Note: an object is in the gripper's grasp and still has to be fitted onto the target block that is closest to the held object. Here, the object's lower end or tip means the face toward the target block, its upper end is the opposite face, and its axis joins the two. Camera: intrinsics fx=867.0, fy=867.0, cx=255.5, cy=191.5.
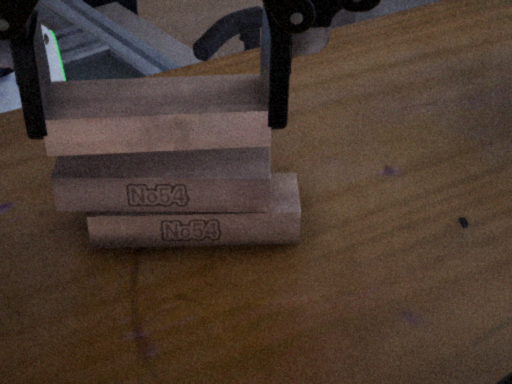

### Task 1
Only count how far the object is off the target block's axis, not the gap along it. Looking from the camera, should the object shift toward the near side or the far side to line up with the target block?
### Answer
Near side
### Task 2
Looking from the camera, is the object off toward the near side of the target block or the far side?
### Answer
Far side
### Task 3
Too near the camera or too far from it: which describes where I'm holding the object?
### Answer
Too far from it.
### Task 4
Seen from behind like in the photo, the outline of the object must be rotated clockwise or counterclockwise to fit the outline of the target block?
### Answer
clockwise
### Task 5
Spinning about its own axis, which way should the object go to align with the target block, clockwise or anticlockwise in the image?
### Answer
It should go clockwise.
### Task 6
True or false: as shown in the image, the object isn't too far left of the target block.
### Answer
False
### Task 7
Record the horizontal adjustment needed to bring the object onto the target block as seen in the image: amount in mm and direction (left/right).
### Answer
0.6 mm right
